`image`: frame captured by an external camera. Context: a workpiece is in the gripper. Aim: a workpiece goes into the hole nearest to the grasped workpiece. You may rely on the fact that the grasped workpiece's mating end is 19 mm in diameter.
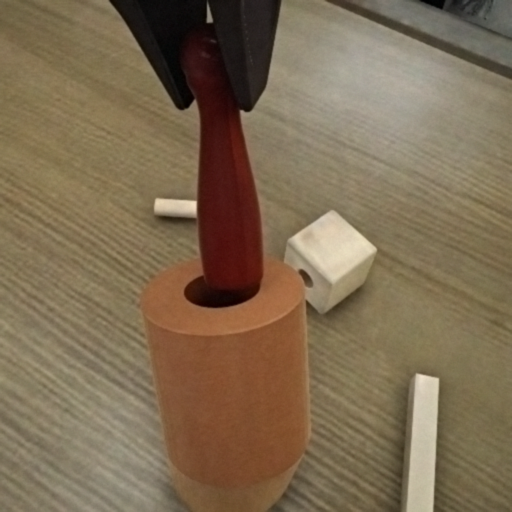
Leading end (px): (234, 278)
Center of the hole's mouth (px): (222, 288)
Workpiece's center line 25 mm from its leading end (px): (227, 198)
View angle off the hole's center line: 61.8°
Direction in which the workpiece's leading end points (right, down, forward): [0.06, 0.92, 0.38]
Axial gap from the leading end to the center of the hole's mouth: 1 mm
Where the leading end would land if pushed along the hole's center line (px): (234, 282)
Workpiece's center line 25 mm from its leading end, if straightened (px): (226, 200)
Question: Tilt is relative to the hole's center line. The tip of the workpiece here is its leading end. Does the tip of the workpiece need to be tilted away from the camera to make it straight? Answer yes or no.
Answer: yes
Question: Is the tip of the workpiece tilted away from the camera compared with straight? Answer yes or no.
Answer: no
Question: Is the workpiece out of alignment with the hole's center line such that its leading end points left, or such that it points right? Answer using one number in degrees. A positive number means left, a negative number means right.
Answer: 0.7
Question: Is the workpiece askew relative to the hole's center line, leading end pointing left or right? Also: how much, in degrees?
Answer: 0.7° left
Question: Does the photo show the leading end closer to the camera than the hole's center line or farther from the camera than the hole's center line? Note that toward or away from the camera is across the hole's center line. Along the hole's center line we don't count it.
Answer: Farther
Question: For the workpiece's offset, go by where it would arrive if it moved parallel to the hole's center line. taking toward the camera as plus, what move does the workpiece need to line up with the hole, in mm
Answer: +3 mm
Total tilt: 3.3°
